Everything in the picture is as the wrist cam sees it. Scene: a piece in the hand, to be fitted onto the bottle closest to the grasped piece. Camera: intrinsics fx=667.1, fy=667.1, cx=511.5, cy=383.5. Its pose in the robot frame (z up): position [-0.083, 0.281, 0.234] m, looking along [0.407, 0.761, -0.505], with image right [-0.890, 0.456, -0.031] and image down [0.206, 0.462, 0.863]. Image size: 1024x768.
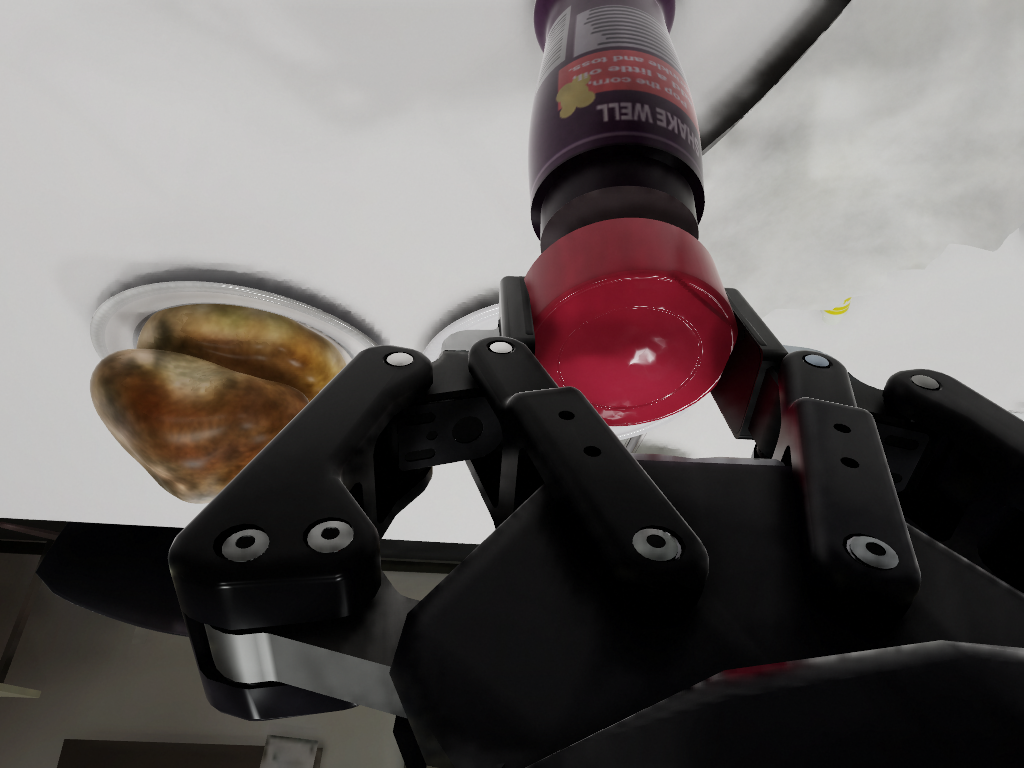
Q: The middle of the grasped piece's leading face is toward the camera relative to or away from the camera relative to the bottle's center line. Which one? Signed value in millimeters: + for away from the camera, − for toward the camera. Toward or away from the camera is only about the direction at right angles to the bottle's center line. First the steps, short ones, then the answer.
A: Leading end at (617, 302), bottle at (618, 245)
Gap along the axis ≈ 21.2 mm
Pushed straight on, it lands at (613, 238)
Its miss has a component of 7.3 px toward the camera
Scale that way ≈ 2.56 px/mm
Offset = 7.3 / 2.56 = 2.9 mm
=> -2.9
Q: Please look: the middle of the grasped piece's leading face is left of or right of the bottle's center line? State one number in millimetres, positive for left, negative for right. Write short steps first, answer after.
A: Leading end at (617, 302), bottle at (618, 245)
Gap along the axis ≈ 21.2 mm
Pushed straight on, it lands at (613, 238)
Its miss has a component of 4.5 px left
Scale that way ≈ 3.79 px/mm
Offset = 4.5 / 3.79 = 1.2 mm
=> 1.2
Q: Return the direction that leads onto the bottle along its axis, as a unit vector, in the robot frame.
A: [0.00, 0.00, -1.00]
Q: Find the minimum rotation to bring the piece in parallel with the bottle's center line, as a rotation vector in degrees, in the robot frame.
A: [-10, 8, 0]
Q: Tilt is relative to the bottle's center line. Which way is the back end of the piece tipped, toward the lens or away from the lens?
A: Toward the lens
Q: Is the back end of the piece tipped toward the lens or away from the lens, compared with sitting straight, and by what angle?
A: Toward the lens, 12°
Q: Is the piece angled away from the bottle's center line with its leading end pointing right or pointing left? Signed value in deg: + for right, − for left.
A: -5
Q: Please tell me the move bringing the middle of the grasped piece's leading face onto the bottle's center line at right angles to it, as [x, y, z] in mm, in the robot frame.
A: [-0.3, 3.1, 0.0]
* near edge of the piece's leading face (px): (609, 218)
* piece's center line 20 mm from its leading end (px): (628, 358)
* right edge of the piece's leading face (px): (718, 288)
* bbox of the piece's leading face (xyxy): [518, 216, 718, 371]
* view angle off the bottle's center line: 48 degrees
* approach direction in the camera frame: [0.03, -0.86, 0.51]
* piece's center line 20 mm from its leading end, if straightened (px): (621, 370)
